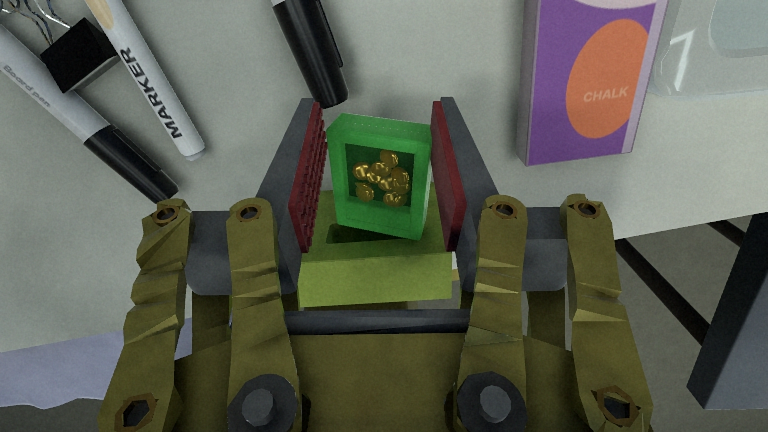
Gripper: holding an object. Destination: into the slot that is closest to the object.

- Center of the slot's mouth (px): (369, 230)
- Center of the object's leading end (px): (381, 222)
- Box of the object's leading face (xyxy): [336, 204, 426, 242]
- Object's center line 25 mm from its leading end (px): (381, 183)
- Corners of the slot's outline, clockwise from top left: (330, 223), (410, 217), (413, 238), (324, 244)
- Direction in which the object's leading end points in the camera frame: [0.00, 0.74, 0.68]
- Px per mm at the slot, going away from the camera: 1.1
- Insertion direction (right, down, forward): [0.09, 0.84, 0.54]
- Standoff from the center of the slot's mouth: 4.3 mm
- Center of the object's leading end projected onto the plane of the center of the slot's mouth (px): (382, 229)

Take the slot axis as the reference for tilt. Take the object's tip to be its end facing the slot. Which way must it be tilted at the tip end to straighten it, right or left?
right

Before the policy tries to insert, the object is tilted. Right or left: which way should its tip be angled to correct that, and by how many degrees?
Right, 4.5 degrees

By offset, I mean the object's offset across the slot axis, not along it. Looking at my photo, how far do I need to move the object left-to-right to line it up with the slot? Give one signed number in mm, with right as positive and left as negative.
-6.8 mm

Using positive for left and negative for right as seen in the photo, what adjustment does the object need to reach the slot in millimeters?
+6.8 mm

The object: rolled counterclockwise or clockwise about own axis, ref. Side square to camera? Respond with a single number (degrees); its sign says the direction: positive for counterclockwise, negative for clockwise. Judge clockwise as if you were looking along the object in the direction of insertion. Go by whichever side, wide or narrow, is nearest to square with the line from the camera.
-16.2

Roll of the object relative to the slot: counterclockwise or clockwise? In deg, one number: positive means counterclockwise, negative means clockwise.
-15.8

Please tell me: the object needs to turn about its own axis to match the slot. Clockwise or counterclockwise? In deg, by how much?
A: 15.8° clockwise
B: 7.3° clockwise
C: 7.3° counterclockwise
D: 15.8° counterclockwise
D

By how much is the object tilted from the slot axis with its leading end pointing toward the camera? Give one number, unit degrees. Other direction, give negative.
-10.4

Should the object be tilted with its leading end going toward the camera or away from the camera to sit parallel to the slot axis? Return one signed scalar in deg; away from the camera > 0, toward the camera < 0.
-10.4

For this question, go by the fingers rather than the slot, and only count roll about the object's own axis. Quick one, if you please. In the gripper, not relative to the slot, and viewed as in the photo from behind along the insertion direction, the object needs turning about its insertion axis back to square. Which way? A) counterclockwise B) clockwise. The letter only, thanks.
A

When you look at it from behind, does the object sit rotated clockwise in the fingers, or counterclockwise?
clockwise
